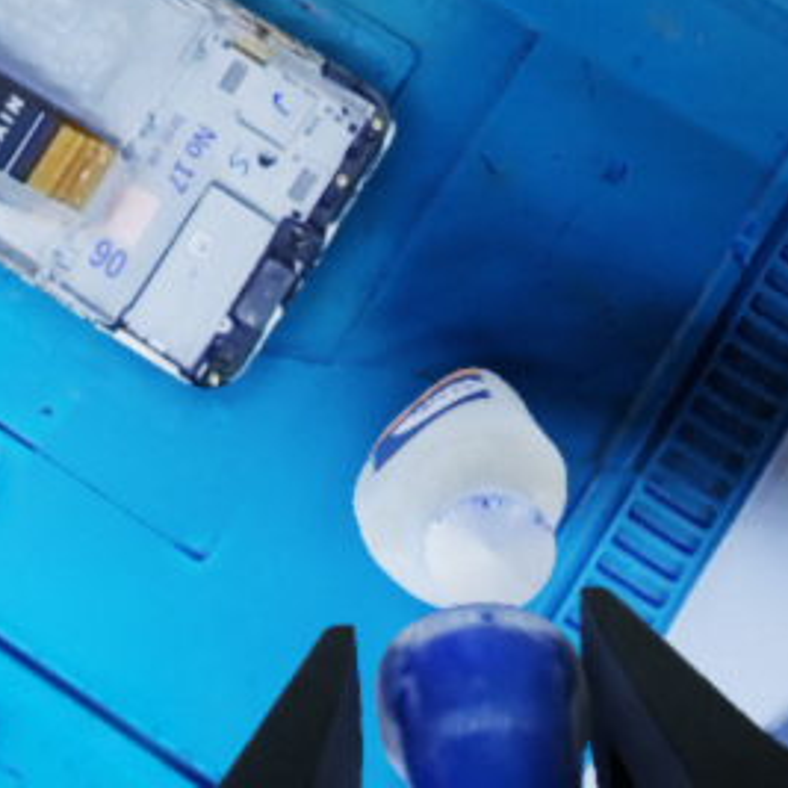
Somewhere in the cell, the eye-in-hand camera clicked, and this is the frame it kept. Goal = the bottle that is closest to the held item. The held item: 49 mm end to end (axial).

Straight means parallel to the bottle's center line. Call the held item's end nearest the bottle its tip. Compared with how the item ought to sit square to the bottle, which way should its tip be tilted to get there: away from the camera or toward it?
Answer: Away from the camera
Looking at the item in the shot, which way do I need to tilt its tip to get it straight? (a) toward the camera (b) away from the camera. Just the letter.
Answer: b
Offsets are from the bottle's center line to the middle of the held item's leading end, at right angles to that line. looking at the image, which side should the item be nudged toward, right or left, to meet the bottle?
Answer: right
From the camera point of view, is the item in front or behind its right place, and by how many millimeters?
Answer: Behind, 4.8 mm
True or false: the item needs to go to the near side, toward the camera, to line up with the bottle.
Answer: True
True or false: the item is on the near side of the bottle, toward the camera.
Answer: False
